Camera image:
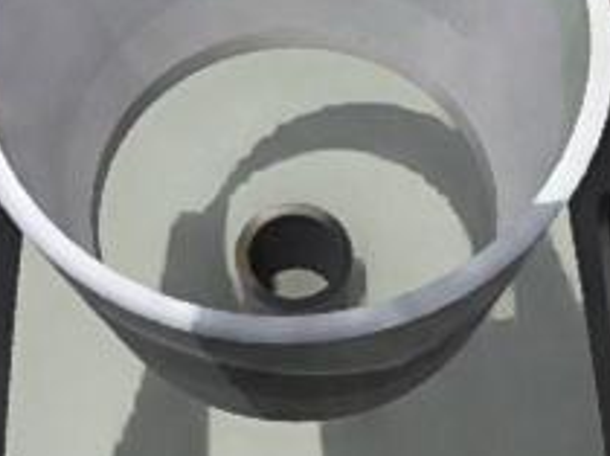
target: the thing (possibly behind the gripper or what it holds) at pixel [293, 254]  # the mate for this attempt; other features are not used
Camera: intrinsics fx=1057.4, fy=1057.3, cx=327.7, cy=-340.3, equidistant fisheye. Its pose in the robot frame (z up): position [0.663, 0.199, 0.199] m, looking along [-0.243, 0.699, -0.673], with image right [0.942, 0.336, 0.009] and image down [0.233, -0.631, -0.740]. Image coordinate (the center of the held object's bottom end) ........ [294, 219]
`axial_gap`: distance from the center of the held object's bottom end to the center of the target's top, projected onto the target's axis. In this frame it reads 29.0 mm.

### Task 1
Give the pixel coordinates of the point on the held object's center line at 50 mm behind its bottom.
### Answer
[284, 54]

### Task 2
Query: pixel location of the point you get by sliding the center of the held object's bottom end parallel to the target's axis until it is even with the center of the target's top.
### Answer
[298, 273]

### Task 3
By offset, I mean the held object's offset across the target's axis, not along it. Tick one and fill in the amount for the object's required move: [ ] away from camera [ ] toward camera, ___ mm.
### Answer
Away from camera, 3.2 mm

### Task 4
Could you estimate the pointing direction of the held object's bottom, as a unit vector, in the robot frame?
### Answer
[0.00, 0.01, -1.00]

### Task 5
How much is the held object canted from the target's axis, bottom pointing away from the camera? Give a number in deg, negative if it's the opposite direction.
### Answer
+1

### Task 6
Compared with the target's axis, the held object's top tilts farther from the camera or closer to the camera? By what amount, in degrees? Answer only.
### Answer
Closer, 1°

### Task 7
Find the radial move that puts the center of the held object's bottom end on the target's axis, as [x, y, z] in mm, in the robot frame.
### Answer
[-1.7, 2.7, 0.0]

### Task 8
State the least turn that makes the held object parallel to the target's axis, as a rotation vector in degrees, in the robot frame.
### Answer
[-1, 0, 0]

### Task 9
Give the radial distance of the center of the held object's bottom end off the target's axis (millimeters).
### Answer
3.2 mm
